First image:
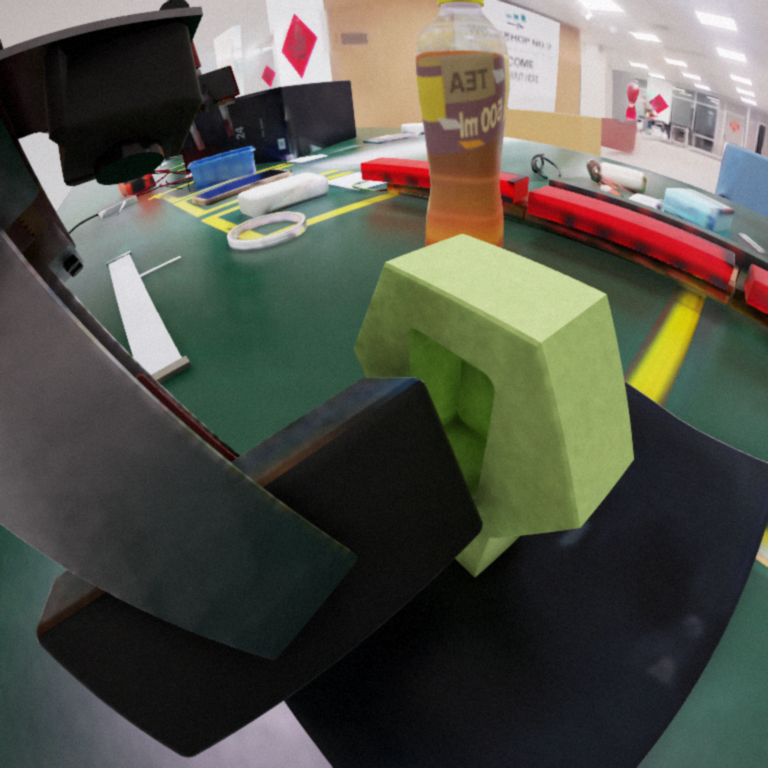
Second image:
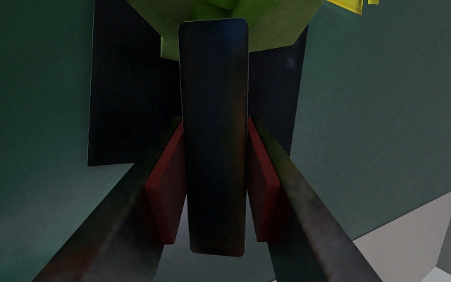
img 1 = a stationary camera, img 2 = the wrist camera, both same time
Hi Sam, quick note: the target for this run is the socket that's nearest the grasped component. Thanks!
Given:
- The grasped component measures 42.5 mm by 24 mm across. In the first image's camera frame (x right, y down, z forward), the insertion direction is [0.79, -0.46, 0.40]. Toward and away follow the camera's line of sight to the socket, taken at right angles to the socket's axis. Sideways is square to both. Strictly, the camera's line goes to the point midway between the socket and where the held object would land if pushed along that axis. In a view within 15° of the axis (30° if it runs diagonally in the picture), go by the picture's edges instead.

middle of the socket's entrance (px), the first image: (445, 422)
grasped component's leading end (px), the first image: (427, 451)
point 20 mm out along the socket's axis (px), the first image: (378, 467)
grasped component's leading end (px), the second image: (220, 43)
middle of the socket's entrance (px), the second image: (222, 20)
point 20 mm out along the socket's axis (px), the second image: (218, 72)
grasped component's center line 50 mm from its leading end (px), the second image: (222, 153)
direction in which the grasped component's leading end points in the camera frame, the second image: [-0.01, -0.98, -0.17]
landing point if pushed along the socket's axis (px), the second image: (221, 26)
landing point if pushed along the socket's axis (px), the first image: (449, 436)
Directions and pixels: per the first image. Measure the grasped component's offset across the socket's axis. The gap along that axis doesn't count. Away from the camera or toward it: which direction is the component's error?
Away from the camera.
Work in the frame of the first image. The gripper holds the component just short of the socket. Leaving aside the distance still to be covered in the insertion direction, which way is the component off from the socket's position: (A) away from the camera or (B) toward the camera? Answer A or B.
A
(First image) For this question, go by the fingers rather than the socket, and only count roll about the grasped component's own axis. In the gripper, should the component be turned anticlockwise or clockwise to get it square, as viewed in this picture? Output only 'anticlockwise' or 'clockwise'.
clockwise
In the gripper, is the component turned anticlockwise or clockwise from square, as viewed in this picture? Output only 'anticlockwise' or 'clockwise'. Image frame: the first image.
anticlockwise
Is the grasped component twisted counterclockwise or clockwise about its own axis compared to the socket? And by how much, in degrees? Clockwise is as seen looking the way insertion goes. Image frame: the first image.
counterclockwise, 31 degrees
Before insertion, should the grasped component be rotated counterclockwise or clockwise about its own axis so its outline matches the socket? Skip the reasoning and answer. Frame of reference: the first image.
clockwise
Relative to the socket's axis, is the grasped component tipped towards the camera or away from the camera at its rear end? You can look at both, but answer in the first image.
towards
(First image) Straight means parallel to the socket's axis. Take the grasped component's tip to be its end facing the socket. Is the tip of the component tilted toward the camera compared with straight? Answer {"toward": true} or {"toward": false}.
{"toward": false}
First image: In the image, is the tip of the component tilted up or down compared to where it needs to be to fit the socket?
up
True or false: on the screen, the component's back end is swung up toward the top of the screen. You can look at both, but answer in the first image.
False
